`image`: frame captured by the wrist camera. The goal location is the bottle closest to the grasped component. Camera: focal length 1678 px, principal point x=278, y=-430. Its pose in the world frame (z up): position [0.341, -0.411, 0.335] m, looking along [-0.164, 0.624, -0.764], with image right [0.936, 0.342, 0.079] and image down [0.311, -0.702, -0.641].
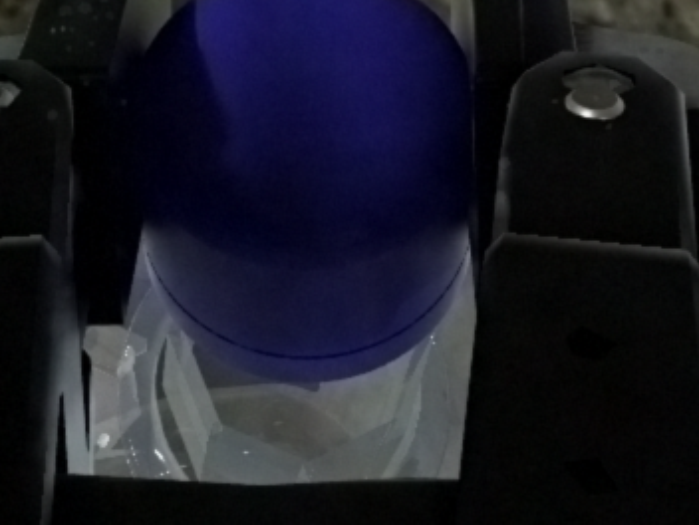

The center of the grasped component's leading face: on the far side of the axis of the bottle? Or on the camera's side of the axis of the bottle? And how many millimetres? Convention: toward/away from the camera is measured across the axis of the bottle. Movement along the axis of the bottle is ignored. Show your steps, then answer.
Lower end at x=307, y=224, bottle at x=302, y=330
Gap along the axis ≈ 5.6 mm
Pushed straight on, it lands at x=301, y=245
Its miss has a component of 79.7 px away from the camera
Scale that way ≈ 11.37 px/mm
Offset = 79.7 / 11.37 = 7.0 mm
=> 7.0 mm to the far side
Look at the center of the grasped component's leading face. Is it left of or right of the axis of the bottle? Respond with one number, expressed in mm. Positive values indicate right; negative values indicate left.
-2.2
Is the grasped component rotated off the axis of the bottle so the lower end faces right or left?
Right
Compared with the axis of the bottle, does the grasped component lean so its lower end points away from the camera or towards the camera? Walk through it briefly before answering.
Lower end at x=307, y=224
20 mm back along its center line: x=303, y=83
If it were straight, that would be at x=330, y=138
The difference has a component of 47.5 px away from the camera
At about 11.86 px/mm, that's 47.5 / 11.86 = 4.0 mm
Its top leans asin(4.0 / 20) = 12° that way, so its lower end points towards the camera
=> Towards
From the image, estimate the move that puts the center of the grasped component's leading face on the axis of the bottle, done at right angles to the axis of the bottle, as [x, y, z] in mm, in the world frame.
[2.6, -6.9, 0.0]
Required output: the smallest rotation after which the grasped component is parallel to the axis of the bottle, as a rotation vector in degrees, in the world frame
[11, 10, 0]
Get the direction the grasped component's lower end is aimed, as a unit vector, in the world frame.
[0.18, -0.19, -0.97]
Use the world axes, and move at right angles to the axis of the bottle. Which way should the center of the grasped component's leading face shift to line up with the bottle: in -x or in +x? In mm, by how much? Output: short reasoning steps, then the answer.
Move right ≈ 2.2 mm, along [1.00, 0.05, 0.00]
Move away from the camera ≈ -7.0 mm, along [-0.05, 1.00, 0.00]
x: 2.2 × 1.0 + -7.0 × -0.05 = 2.6 mm
=> 2.6 mm +x
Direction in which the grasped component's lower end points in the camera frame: [0.02, 0.81, 0.59]
